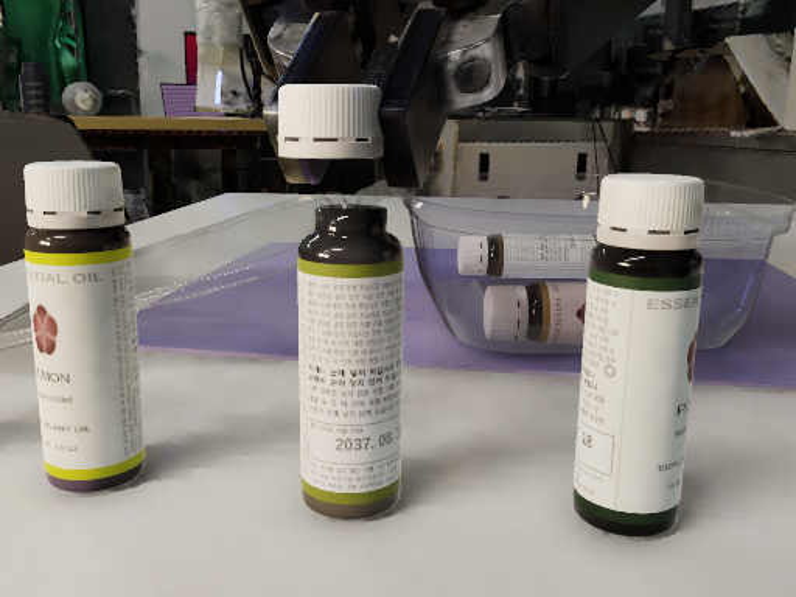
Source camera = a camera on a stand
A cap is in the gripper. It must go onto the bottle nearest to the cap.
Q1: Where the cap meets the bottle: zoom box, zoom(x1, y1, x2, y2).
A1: zoom(220, 40, 450, 270)
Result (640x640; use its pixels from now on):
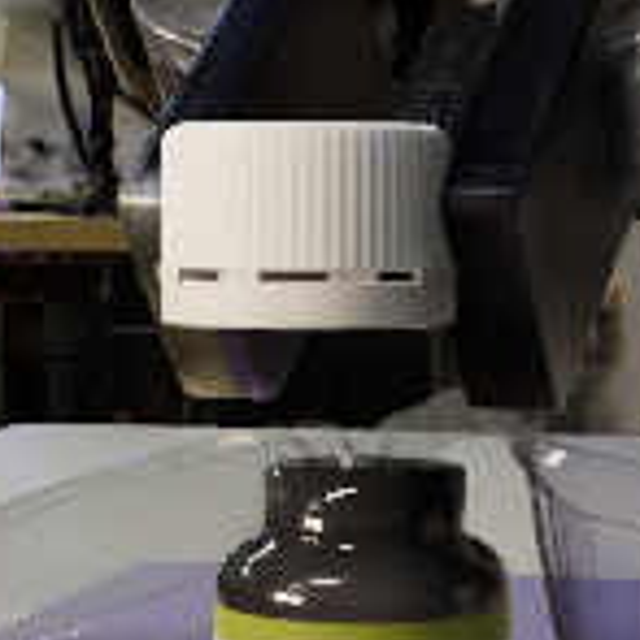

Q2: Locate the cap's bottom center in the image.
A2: (309, 322)

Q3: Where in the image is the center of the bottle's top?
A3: (364, 466)

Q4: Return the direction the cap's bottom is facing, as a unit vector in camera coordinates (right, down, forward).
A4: [0.00, 0.97, 0.22]

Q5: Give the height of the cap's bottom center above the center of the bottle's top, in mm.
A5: 12 mm

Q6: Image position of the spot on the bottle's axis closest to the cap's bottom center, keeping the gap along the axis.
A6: (364, 316)

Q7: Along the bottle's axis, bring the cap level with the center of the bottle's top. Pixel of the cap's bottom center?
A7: (310, 481)

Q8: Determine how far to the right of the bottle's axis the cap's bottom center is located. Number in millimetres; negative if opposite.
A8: -4

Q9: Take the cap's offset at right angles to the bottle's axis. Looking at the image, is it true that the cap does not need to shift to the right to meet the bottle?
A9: No

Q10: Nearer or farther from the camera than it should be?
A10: nearer

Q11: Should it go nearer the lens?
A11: No
